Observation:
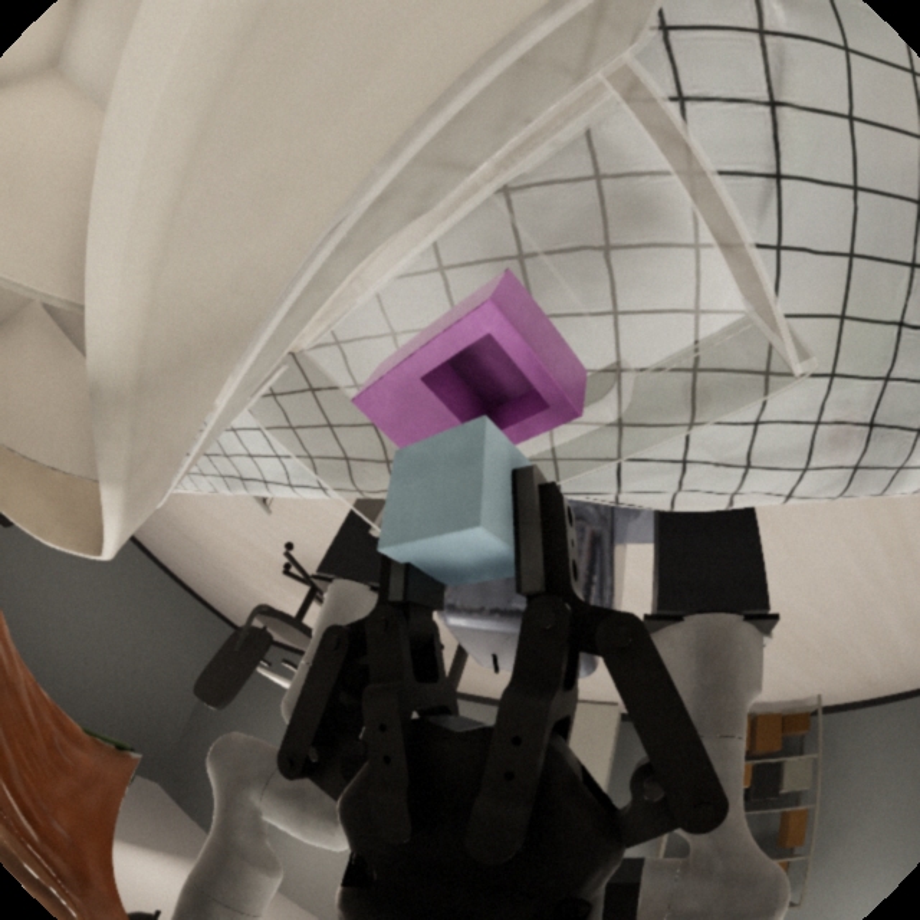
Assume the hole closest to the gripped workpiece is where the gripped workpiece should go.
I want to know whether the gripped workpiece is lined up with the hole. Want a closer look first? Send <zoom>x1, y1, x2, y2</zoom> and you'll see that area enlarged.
<zoom>380, 210, 720, 550</zoom>
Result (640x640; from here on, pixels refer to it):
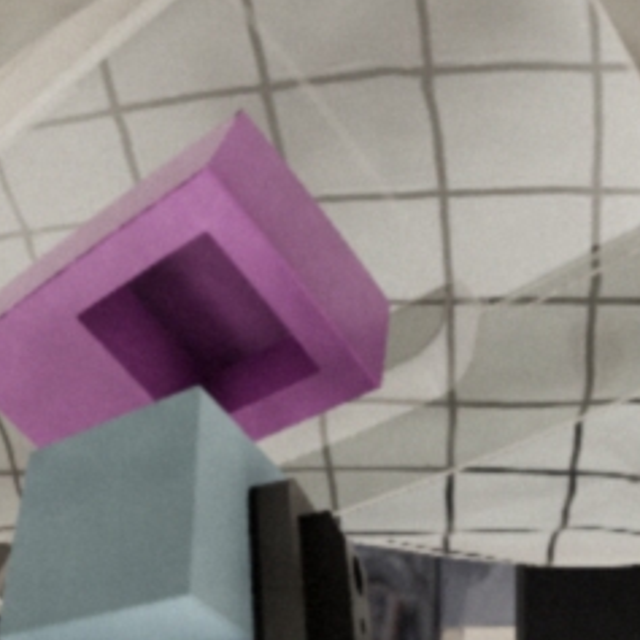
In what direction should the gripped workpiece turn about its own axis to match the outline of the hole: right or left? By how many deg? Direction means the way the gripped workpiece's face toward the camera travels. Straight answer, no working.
Left, 9°
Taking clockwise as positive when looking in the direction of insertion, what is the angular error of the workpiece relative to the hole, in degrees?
9°
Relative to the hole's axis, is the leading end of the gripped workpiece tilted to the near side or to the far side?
Near side
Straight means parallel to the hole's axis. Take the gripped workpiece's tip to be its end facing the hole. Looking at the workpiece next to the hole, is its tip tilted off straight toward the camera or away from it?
Its tip is tilted off toward the camera.
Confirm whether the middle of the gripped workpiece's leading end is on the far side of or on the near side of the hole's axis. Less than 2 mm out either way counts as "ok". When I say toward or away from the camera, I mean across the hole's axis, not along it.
Far side
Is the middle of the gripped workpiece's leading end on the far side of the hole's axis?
Yes
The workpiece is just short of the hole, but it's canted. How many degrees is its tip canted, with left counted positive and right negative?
+15°
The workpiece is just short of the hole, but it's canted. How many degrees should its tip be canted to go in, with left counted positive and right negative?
-15°
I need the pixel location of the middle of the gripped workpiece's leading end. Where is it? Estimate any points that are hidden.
[169, 473]
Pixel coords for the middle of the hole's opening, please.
[195, 342]
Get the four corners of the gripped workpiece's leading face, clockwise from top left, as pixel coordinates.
[28, 451], [199, 382], [304, 494], [146, 540]
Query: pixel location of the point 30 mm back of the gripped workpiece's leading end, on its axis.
[157, 633]
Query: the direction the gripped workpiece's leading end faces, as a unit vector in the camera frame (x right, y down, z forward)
[0.07, -0.82, 0.57]
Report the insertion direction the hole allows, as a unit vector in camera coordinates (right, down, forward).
[0.29, -0.69, 0.67]
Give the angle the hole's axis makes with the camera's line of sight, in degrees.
38°
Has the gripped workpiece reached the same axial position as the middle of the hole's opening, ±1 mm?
No
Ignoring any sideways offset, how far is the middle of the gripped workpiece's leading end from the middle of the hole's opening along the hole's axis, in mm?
32.8 mm
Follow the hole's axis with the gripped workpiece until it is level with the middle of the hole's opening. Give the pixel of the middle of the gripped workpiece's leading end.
[213, 361]
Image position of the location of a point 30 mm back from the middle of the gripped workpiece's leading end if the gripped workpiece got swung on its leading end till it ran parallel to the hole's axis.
[114, 610]
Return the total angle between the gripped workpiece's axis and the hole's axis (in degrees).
16°
